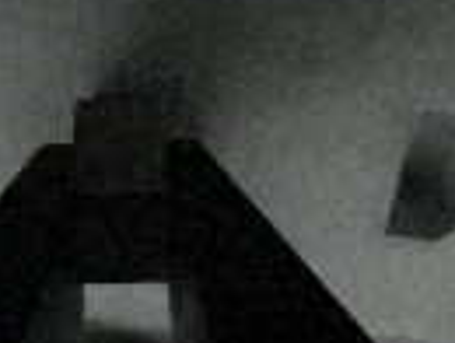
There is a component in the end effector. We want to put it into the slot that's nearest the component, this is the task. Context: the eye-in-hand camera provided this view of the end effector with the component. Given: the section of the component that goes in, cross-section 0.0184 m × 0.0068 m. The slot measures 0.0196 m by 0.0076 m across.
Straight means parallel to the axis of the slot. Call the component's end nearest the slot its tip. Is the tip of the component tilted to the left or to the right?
The tip is tilted to the left.

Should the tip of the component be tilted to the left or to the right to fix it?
The tip should be tilted to the right.

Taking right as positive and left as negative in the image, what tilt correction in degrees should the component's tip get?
3.1°

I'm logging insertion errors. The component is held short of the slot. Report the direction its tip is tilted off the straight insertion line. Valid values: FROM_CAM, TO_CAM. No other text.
FROM_CAM

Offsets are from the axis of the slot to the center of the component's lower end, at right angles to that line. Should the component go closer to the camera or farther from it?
Closer

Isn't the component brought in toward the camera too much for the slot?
No

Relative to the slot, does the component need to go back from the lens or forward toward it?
Forward toward the lens, 2.6 mm.

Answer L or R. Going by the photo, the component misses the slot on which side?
L

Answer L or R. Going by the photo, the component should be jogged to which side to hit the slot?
R

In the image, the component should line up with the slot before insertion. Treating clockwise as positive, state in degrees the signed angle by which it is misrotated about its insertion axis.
-9.1°

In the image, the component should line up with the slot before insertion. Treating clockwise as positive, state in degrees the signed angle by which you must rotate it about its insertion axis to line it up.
+9.1°

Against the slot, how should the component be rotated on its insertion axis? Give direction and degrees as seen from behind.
Clockwise 9.1°
